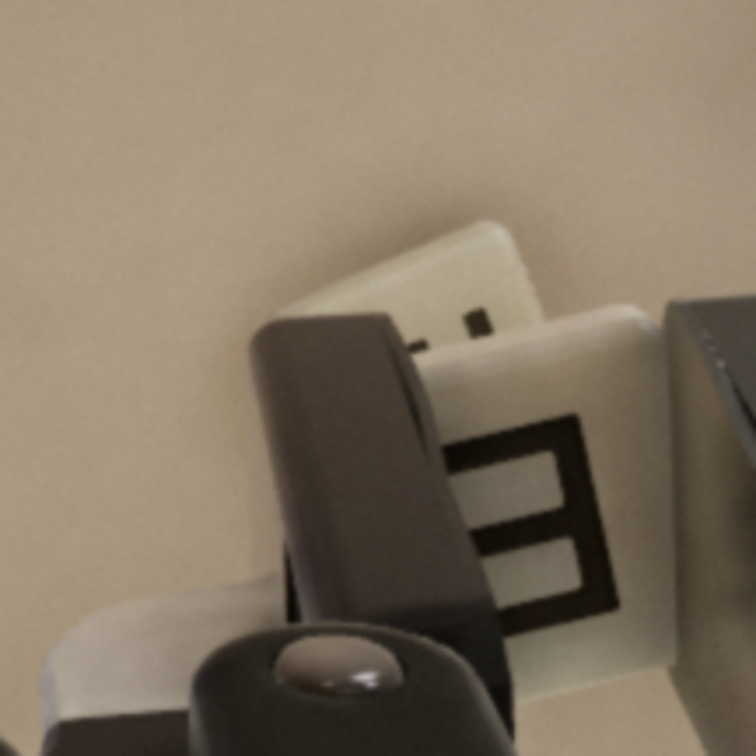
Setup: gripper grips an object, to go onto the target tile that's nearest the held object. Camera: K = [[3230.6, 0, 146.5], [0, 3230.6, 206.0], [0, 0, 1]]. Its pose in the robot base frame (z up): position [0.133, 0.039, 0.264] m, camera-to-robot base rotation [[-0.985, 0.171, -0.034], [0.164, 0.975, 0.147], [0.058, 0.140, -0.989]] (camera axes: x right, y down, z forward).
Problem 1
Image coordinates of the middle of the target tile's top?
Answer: (434, 391)
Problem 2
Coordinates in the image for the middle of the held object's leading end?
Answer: (510, 506)
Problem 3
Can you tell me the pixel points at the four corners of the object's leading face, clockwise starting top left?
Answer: (300, 379), (644, 296), (715, 629), (378, 713)
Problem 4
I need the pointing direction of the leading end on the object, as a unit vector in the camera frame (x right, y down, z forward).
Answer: [-0.06, -0.13, 0.99]
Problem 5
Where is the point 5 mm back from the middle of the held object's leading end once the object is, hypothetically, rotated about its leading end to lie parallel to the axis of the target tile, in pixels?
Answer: (526, 527)
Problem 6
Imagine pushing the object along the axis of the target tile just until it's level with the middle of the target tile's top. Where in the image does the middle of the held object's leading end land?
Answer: (373, 319)
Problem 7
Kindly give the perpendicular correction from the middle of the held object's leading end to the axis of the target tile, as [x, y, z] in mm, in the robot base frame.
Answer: [-3.6, 6.1, 0.0]
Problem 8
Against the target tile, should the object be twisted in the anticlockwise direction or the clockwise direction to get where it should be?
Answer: anticlockwise
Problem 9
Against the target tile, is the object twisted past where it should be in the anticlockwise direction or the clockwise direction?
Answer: clockwise
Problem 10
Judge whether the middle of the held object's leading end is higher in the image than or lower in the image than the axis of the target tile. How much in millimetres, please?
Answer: 5 mm higher
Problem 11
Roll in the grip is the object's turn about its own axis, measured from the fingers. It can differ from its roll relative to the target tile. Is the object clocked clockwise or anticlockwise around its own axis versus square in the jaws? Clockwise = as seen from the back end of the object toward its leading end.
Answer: Anticlockwise
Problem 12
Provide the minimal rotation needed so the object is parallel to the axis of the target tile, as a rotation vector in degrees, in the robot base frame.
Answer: [0, 0, 0]
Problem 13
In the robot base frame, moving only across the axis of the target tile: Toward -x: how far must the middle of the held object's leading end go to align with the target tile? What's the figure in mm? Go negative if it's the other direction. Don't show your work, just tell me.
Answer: 4
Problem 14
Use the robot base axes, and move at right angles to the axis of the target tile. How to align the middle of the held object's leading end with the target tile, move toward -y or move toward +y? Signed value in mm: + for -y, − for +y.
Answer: -6
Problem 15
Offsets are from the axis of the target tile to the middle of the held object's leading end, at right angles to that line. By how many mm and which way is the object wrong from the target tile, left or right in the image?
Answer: 5 mm left
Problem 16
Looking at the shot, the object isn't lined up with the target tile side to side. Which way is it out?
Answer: Left
